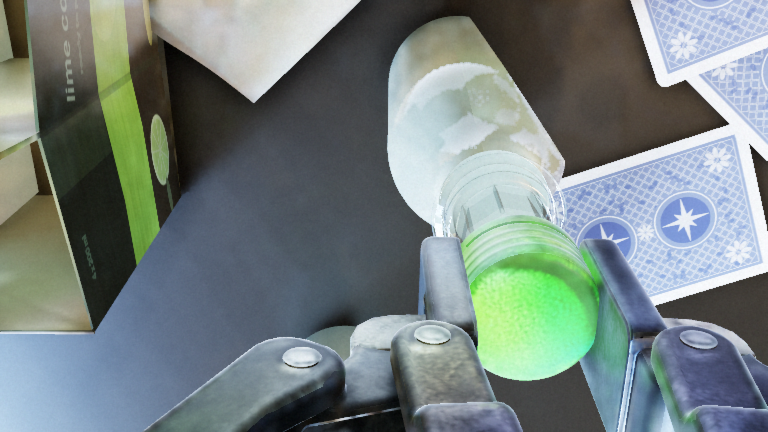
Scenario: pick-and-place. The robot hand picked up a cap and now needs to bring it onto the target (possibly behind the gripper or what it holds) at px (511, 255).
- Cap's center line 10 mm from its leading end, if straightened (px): (523,299)
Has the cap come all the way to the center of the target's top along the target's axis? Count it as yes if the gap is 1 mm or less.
No
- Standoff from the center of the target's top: 0.0055 m
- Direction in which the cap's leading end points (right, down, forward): [-0.01, -0.36, 0.93]
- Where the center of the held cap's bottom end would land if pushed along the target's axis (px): (512,265)
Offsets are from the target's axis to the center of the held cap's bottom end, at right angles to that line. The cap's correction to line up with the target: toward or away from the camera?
Toward
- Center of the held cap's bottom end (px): (515,276)
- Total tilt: 1°
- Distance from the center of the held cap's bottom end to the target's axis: 0.0021 m
